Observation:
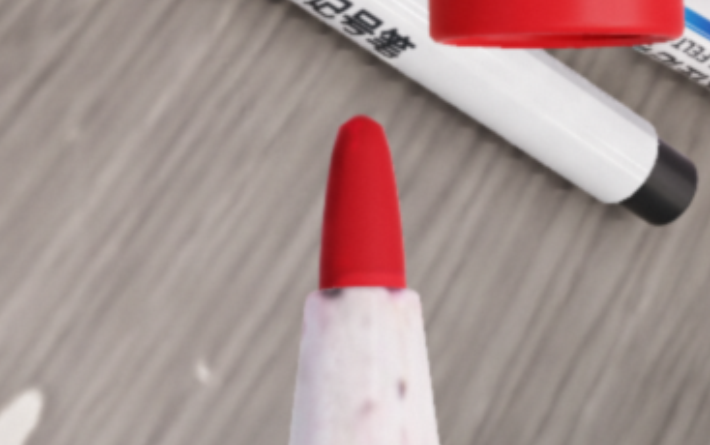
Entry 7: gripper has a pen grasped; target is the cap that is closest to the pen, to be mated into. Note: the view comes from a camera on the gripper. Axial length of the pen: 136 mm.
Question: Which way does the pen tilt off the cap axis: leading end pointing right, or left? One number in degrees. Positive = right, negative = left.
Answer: -1
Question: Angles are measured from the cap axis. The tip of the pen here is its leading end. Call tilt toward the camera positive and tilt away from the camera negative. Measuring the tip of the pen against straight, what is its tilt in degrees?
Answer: -12°
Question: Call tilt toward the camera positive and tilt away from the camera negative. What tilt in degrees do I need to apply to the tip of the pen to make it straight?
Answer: +12°
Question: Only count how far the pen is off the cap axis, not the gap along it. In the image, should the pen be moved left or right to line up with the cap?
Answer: Right
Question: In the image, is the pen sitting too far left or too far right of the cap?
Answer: Left
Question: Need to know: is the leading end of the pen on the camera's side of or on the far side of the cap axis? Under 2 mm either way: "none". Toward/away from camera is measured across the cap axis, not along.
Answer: none
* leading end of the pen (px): [360, 116]
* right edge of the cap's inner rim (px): [664, 40]
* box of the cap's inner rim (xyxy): [448, 33, 664, 47]
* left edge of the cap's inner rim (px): [447, 42]
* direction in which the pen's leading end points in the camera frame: [-0.02, -0.92, 0.40]
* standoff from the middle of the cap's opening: 3 mm
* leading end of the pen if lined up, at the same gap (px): [557, 115]
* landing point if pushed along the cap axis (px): [360, 41]
